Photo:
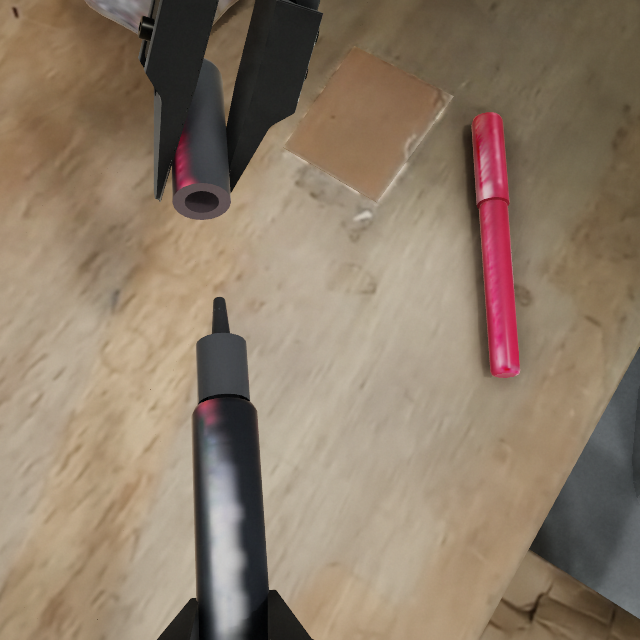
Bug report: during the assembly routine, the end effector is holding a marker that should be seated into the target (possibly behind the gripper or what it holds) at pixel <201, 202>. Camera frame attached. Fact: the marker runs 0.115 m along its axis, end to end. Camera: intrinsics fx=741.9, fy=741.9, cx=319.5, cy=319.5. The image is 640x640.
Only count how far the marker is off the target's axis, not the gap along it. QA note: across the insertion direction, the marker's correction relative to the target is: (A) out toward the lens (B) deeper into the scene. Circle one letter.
B
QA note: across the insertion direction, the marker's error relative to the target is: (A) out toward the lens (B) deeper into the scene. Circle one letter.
A
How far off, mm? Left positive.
-3.1 mm
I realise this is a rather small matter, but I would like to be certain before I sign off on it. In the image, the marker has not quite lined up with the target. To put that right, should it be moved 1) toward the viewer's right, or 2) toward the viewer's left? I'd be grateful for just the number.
2
